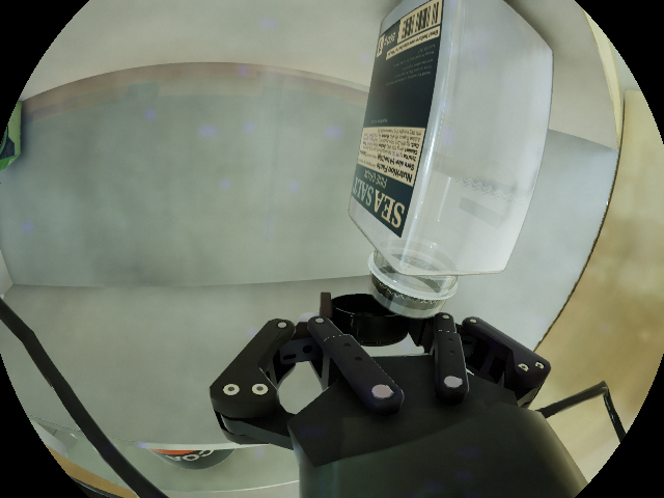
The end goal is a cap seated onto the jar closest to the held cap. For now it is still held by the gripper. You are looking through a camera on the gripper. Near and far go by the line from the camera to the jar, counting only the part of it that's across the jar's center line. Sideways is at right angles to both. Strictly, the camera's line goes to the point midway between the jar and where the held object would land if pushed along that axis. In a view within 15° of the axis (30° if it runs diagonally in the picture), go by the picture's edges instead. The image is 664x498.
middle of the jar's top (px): (405, 292)
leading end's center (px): (370, 303)
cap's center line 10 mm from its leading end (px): (369, 317)
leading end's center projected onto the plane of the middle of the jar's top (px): (377, 281)
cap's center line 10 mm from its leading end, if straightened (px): (367, 314)
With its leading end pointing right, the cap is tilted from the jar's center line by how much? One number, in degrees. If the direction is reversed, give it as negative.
-13.4
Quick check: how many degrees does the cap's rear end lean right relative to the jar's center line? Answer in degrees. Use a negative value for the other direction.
+13.4
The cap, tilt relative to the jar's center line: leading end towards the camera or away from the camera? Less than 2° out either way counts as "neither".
away
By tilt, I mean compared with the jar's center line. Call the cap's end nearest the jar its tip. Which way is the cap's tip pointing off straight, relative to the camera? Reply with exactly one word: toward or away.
away
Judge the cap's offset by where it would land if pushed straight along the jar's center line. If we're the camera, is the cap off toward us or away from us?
away from us
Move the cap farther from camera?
No
